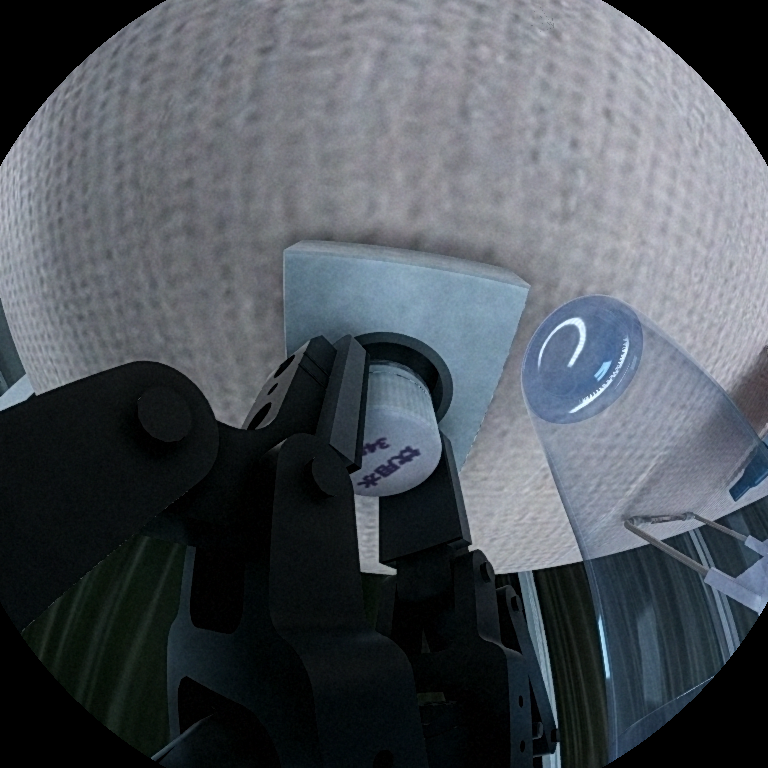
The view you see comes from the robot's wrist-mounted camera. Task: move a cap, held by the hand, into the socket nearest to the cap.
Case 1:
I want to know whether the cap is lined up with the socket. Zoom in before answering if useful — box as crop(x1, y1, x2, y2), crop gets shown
crop(260, 270, 490, 500)
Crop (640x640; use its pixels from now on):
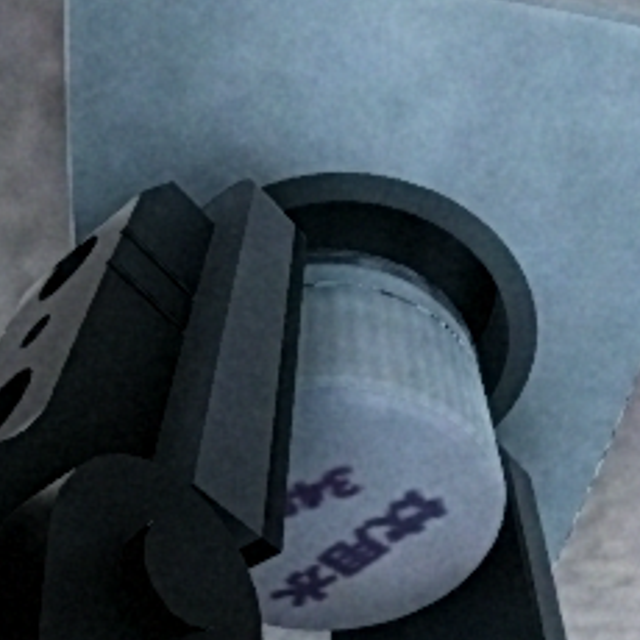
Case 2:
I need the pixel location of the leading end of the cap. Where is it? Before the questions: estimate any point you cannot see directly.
[321, 387]
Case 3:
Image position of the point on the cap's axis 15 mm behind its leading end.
[327, 494]
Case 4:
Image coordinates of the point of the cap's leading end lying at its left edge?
[164, 383]
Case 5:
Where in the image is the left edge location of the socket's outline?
[183, 335]
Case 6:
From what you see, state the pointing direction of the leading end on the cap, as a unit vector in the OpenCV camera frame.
[-0.05, -0.54, 0.84]
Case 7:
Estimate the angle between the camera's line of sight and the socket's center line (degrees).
37°
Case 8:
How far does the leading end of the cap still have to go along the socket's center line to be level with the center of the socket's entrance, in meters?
0.004 m
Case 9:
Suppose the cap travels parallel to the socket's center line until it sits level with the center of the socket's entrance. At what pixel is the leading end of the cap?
[323, 363]
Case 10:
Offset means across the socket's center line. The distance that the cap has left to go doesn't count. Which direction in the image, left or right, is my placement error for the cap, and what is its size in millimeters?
Left, 2 mm
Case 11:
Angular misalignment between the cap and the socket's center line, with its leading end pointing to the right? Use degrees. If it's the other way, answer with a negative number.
-5
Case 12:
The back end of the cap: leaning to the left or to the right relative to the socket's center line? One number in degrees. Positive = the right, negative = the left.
5
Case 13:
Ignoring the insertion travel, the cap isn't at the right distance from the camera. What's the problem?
It's too far from the camera.
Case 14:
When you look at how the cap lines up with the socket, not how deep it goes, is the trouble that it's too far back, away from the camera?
Yes
